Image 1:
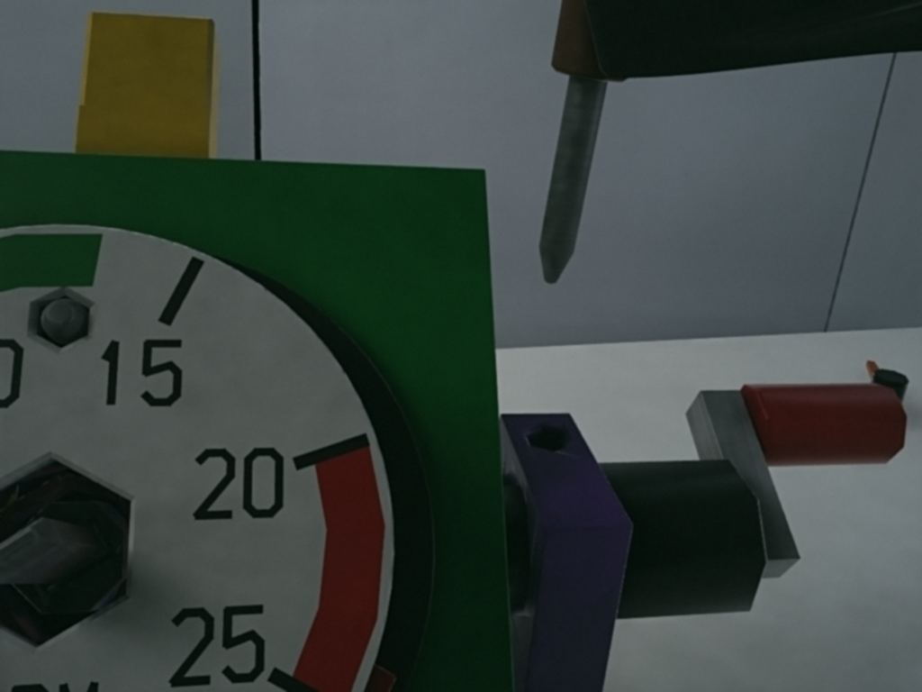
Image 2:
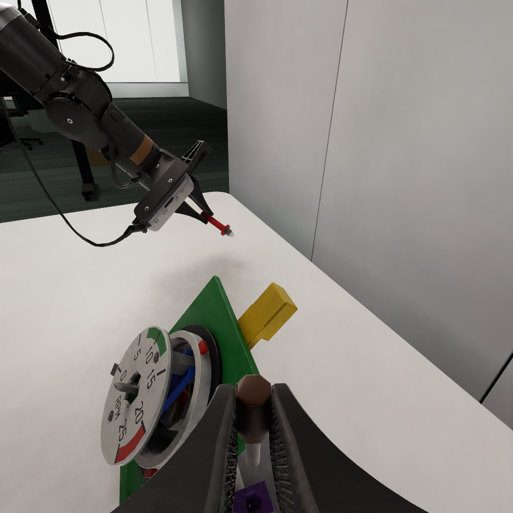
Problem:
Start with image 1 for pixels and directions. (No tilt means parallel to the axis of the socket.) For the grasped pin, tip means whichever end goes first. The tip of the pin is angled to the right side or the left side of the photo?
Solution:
It is angled to the left side.
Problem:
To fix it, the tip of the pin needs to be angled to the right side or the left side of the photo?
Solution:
It needs to be angled to the right side.
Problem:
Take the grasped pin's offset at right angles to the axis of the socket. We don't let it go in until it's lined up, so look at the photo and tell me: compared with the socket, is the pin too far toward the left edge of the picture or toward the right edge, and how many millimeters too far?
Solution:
Toward the left edge, 2.8 mm
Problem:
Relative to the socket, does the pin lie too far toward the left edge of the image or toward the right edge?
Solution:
It lies too far toward the left edge.
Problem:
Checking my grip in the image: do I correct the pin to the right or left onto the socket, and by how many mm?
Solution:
Right, 2.8 mm
